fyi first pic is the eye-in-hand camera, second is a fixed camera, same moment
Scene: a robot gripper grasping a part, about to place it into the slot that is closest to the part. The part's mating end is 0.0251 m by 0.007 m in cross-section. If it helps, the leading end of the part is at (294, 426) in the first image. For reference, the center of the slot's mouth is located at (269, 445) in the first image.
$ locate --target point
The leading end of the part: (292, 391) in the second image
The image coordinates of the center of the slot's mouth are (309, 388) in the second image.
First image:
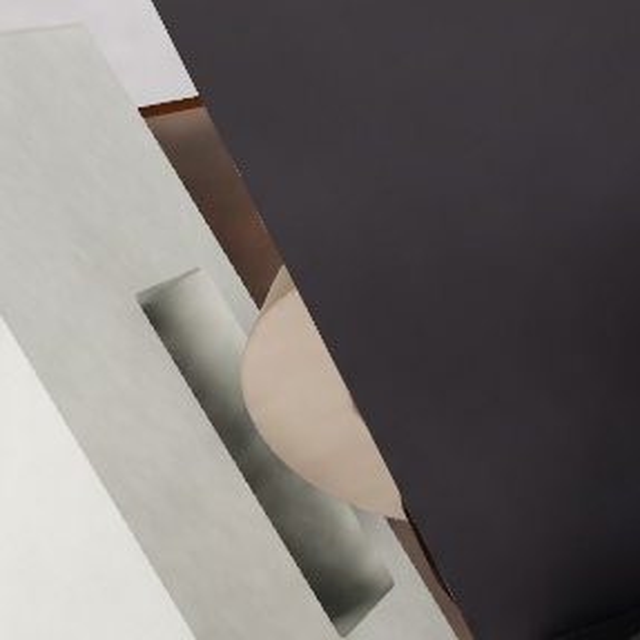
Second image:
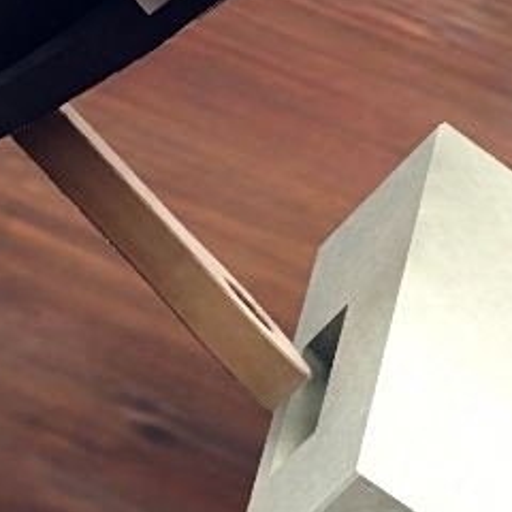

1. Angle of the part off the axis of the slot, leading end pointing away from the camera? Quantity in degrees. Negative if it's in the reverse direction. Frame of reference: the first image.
9
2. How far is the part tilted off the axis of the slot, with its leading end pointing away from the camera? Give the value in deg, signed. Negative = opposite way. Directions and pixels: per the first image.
9
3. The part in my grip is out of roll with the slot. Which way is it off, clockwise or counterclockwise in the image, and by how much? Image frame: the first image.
Counterclockwise, by 27°.
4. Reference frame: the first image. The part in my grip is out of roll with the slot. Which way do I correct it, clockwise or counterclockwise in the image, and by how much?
Clockwise, by 27°.
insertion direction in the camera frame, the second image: [0.78, 0.56, 0.29]
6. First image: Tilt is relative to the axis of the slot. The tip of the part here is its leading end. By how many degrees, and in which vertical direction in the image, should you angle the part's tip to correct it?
7° down
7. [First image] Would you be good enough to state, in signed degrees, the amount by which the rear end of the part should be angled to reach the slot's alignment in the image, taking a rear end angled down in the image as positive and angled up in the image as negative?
-7°
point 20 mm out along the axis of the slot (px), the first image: (496, 307)
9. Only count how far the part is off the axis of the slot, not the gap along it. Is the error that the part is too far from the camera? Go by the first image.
Yes
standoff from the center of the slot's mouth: 1.4 mm
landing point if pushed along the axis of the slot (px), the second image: (301, 397)
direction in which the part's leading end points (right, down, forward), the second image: [0.65, 0.71, 0.27]
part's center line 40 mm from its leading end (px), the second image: (85, 168)
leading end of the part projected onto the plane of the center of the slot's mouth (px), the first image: (278, 435)
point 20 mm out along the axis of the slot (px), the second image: (186, 302)
